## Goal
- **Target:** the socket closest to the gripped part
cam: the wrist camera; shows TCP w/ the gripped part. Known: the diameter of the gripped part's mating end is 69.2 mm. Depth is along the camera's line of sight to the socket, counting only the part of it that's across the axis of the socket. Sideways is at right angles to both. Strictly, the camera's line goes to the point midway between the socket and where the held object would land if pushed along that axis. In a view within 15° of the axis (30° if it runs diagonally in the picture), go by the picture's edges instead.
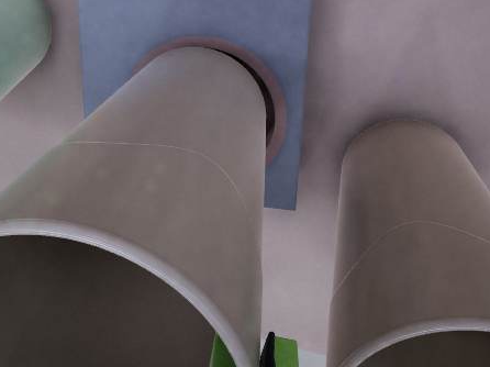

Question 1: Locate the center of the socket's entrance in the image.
(203, 114)

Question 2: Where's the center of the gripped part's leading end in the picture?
(198, 110)

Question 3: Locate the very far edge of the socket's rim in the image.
(177, 169)

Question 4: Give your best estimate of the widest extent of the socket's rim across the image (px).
142 px

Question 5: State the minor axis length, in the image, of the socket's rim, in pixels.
126 px

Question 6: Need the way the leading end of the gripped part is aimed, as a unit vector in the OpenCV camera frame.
[0.19, -0.31, 0.93]

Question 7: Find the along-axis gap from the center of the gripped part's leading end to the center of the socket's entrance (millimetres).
5 mm

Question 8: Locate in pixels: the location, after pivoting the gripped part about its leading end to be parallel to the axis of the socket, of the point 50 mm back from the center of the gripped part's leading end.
(173, 160)

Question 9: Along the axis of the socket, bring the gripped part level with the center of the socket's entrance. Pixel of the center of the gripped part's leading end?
(200, 106)

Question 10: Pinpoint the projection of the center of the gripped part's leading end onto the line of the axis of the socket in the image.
(201, 119)

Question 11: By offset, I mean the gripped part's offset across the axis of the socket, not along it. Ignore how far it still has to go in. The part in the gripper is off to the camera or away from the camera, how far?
To the camera, 3 mm.

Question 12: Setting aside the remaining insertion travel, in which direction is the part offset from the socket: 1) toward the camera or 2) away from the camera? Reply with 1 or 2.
1

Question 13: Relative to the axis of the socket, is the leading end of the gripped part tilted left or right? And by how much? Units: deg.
0°

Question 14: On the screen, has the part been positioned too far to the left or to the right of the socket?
It has been positioned too far to the left.

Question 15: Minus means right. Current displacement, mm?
3 mm

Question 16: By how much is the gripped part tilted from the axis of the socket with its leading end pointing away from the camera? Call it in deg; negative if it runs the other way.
0

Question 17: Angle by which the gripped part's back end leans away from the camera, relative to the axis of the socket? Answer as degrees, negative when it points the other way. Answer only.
0
